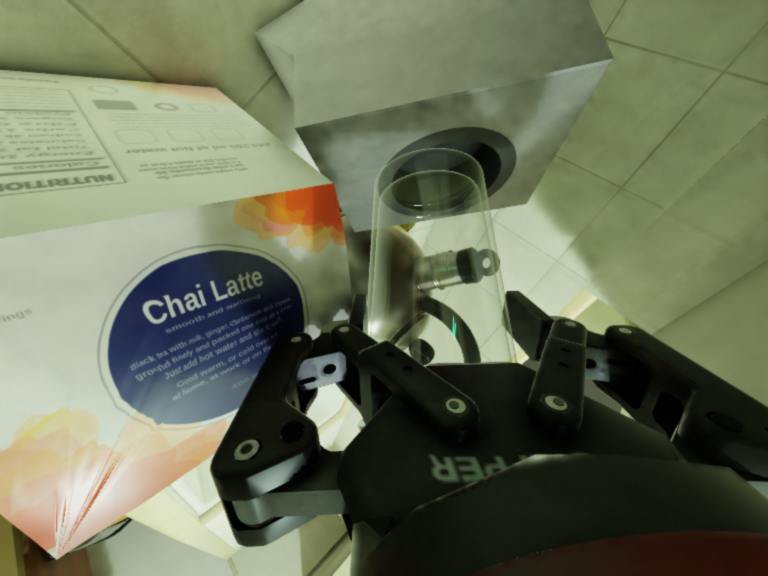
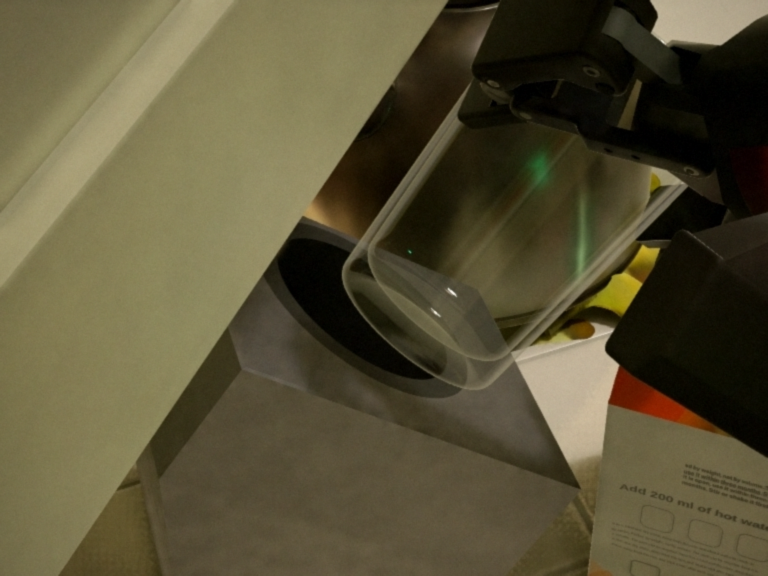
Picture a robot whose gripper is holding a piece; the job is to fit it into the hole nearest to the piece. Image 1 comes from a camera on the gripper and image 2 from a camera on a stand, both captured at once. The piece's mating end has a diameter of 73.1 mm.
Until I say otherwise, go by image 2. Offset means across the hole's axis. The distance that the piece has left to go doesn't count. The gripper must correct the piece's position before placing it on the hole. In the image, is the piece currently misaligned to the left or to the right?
To the right
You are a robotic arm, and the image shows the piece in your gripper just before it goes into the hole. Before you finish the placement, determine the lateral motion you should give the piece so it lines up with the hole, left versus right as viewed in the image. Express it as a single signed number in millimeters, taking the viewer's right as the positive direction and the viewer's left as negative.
-19.2 mm
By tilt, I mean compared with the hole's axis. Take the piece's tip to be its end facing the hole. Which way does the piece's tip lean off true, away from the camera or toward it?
Toward
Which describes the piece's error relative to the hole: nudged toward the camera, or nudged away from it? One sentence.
It's nudged toward the camera.
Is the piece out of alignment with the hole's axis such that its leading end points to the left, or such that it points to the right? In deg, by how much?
1.3° left
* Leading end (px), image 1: (427, 180)
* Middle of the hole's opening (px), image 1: (444, 182)
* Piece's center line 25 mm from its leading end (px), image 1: (429, 216)
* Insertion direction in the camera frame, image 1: [-0.10, -0.96, 0.27]
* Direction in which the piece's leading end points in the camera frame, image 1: [-0.02, -0.98, 0.19]
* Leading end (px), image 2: (412, 330)
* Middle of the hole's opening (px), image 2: (363, 307)
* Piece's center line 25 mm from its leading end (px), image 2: (454, 278)
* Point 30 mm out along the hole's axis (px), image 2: (410, 246)
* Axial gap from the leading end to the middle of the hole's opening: 6.6 mm
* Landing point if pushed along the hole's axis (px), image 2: (401, 343)
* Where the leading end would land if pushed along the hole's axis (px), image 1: (425, 171)
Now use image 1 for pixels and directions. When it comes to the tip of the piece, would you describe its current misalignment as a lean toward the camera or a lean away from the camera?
Toward
